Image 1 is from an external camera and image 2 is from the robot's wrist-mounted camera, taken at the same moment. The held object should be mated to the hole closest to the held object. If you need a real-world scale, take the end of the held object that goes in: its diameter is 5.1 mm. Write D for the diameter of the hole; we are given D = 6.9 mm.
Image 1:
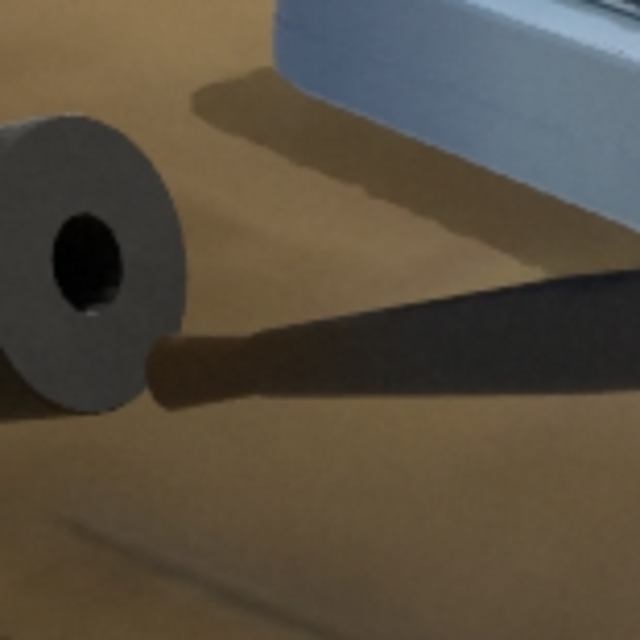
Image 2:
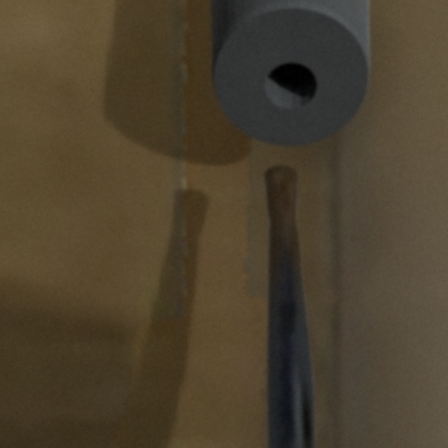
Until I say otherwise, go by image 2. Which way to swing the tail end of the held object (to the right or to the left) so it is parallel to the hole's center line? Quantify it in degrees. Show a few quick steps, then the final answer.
Leading end at (280, 177)
30 mm back along its center line: (286, 382)
If it were straight, that would be at (284, 382)
The difference has a component of 2.1 px to the right
At about 6.74 px/mm, that's 2.1 / 6.74 = 0.3 mm
Its tail end leans asin(0.3 / 30) = 1° that way, so its leading end points to the left
=> left, 1°
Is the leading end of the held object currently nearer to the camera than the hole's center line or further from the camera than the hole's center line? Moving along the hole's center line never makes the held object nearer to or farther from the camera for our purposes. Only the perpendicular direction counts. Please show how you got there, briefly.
Image 2: leading end at (280, 177), hole at (291, 86)
Image 1: leading end at (171, 373), hole at (87, 263)
Let g be the gap along the axis, d the offset away from image 2's camera, and s the offset to the right in image 2
s ≈ -1.7 mm
In image 2 it looks 9.9 mm out along the axis: 0.75 g + 0.66 d + 0.01 s = 9.9
In image 1 it looks 8.0 mm across the axis (down is positive): 0.98 d - 0.2 s = 8.0
Solving: g = 6.3 mm, d = 7.8 mm
=> further
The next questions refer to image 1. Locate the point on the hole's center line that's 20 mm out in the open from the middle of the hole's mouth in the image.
(314, 232)
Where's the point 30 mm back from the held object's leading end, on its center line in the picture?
(548, 340)
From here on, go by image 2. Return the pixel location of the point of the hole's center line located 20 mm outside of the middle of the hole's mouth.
(293, 238)
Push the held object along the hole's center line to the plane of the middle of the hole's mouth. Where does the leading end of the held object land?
(280, 134)
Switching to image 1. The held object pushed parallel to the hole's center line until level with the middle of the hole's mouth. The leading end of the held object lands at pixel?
(102, 379)
